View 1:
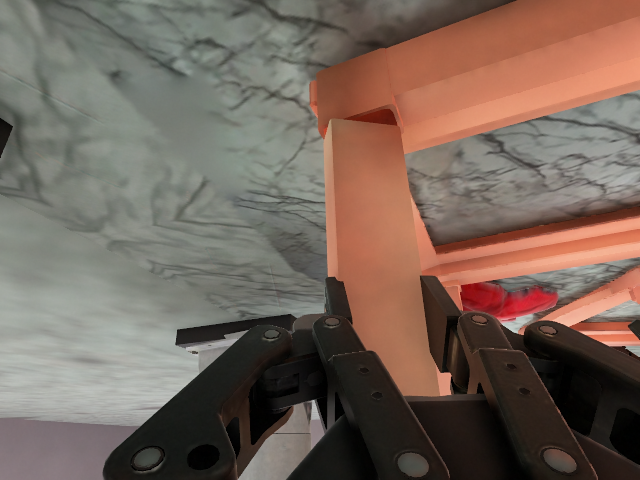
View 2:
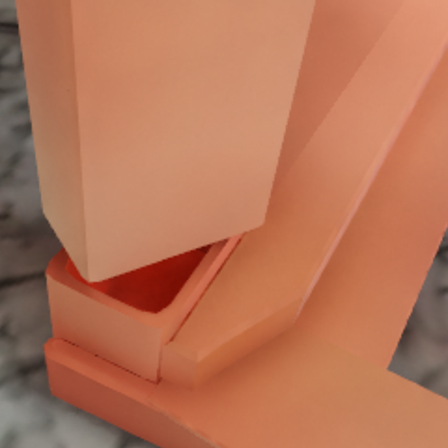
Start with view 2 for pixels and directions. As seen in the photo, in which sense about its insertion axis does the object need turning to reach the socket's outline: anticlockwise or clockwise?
anticlockwise
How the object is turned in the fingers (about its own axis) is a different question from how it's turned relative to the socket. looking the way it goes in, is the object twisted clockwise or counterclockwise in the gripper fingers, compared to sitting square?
clockwise
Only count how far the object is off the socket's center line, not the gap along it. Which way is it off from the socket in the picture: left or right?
Left
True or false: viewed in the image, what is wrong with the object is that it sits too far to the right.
False
